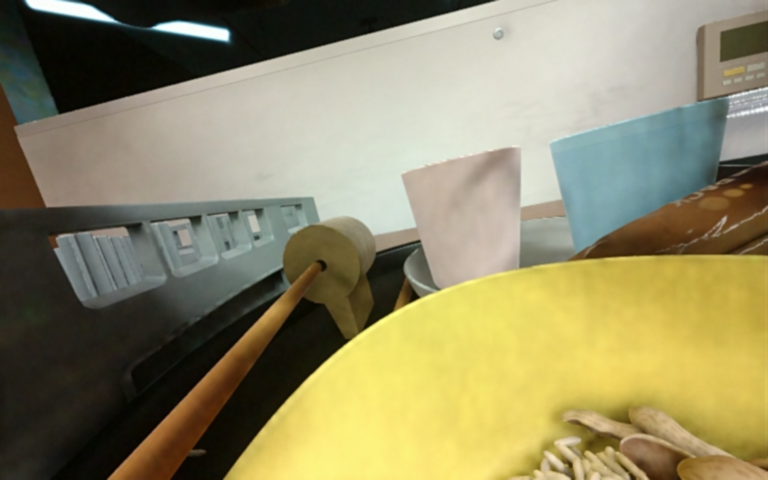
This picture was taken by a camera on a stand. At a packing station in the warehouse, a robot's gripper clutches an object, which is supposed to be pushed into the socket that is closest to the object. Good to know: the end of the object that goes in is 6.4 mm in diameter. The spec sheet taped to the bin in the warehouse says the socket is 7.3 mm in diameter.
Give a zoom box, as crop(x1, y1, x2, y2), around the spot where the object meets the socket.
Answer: crop(260, 220, 360, 320)
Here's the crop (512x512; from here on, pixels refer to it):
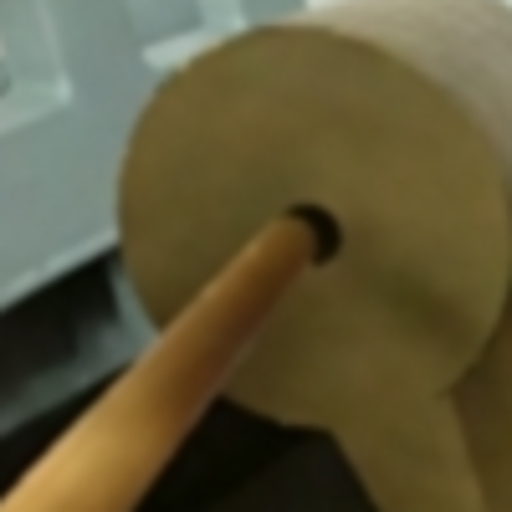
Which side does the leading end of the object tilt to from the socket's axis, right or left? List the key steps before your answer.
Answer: Leading end at x=292, y=239
30 mm back along its center line: x=189, y=363
If it were straight, that would be at x=140, y=350
The difference has a component of 45.7 px right
At about 11.45 px/mm, that's 45.7 / 11.45 = 4.0 mm
Its tail end leans asin(4.0 / 30) = 8° that way, so its leading end points left
=> Left
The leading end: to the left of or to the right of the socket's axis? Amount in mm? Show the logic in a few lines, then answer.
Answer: Leading end at x=292, y=239, socket at x=309, y=234
Gap along the axis ≈ 6.7 mm
Pushed straight in, it lands at x=318, y=220
Its miss has a component of 9.4 px right
Scale that way ≈ 8.74 px/mm
Offset = 9.4 / 8.74 = 1.1 mm
=> Right, 1.1 mm
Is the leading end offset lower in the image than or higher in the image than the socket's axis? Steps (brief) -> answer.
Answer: Leading end at x=292, y=239, socket at x=309, y=234
Gap along the axis ≈ 6.7 mm
Pushed straight in, it lands at x=318, y=220
Its miss has a component of 15.0 px toward the top of the picture
Scale that way ≈ 8.84 px/mm
Offset = 15.0 / 8.84 = 1.7 mm
=> Higher
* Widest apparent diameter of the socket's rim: 68 px
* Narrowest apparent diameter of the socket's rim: 61 px
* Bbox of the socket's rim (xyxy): [277, 202, 341, 267]
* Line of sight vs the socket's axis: 29°
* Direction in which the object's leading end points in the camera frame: [0.03, -0.24, 0.97]
